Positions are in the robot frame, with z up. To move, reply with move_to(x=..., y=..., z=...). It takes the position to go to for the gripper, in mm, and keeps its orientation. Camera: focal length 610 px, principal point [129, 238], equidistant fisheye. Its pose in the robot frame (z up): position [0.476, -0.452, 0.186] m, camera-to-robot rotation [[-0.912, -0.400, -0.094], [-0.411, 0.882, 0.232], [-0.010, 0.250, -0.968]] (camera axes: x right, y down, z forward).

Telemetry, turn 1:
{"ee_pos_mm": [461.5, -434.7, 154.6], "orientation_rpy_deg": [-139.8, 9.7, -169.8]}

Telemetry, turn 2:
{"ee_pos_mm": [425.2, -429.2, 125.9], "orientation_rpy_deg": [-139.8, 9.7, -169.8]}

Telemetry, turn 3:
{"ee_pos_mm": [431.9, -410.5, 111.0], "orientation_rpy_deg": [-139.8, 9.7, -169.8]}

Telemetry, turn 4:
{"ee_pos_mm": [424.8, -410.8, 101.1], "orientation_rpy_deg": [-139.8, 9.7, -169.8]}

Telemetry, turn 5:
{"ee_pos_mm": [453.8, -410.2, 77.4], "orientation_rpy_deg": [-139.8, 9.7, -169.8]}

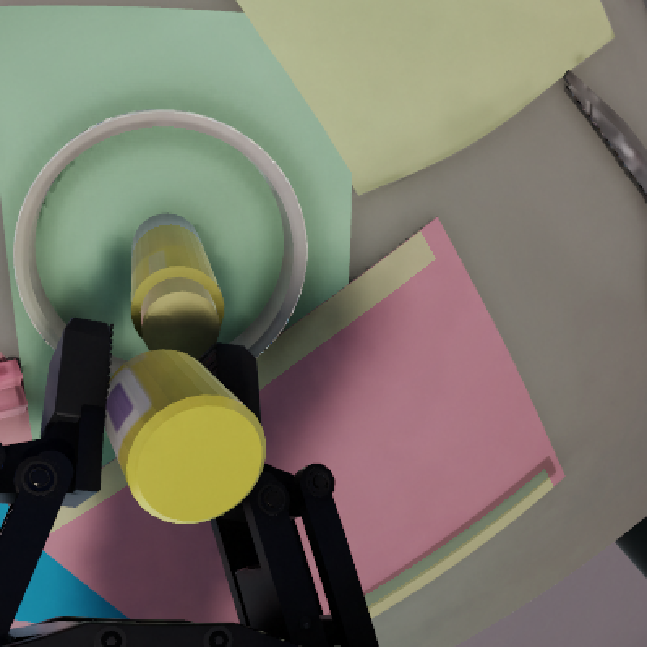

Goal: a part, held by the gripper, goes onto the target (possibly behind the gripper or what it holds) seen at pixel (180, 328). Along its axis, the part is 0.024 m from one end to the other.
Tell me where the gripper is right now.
[453.8, -410.2, 77.4]
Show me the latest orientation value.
[-139.8, 9.7, -169.8]
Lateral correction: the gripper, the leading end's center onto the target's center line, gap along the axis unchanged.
move_to(x=451.4, y=-417.2, z=77.4)
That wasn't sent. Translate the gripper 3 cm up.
move_to(x=453.8, y=-410.2, z=107.4)
